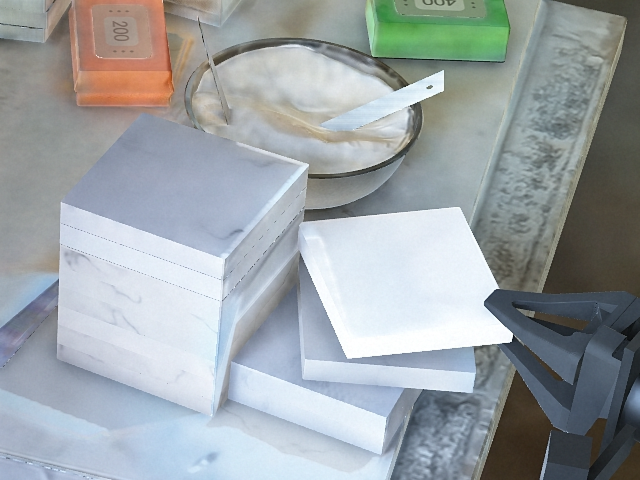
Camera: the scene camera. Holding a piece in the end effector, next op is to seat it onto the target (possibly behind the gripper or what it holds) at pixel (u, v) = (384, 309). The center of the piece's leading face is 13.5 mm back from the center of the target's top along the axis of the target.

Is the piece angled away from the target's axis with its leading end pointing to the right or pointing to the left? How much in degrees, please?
left, 1°

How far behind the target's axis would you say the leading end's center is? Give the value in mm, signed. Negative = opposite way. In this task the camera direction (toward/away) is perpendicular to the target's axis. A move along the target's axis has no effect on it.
2.1

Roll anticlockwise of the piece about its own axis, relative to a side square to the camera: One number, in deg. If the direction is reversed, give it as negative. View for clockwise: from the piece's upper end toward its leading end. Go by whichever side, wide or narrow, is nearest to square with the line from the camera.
24

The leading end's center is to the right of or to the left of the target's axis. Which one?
right

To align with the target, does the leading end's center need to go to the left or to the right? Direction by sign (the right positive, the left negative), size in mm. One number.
-8.4

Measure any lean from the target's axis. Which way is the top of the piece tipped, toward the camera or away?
toward

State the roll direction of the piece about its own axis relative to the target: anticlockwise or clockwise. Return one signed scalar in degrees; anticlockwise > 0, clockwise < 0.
15

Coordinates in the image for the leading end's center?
[402, 291]

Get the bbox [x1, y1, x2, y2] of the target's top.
[297, 250, 476, 372]

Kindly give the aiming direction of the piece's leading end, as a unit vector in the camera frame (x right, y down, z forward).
[-0.10, 0.75, 0.66]

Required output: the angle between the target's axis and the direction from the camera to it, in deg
51°

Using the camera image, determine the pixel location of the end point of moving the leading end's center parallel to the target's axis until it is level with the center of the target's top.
[399, 309]
